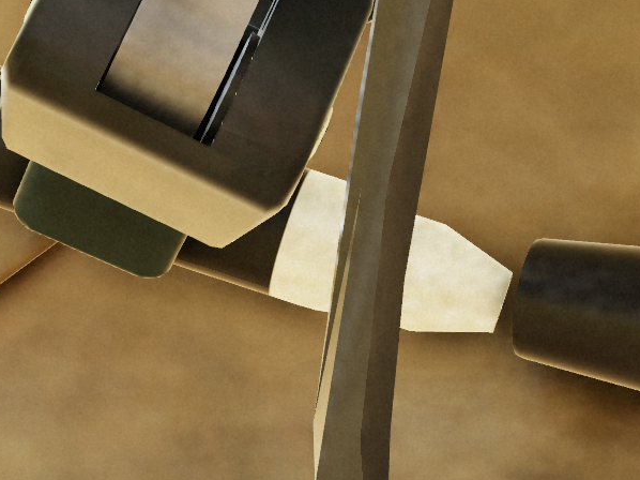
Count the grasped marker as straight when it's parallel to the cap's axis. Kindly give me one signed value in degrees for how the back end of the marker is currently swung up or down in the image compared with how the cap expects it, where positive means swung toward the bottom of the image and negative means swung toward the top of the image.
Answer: -8.1°
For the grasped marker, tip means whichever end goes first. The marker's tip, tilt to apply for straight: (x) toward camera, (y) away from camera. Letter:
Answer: x
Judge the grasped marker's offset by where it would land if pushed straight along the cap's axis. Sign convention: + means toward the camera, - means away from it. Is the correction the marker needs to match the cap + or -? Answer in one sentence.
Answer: The correction is +.
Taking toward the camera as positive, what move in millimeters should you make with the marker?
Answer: 2 mm
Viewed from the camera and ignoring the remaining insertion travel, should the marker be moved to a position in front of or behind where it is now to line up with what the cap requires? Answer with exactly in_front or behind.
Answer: in_front
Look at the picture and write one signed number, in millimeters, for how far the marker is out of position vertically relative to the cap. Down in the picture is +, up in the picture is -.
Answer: +1 mm
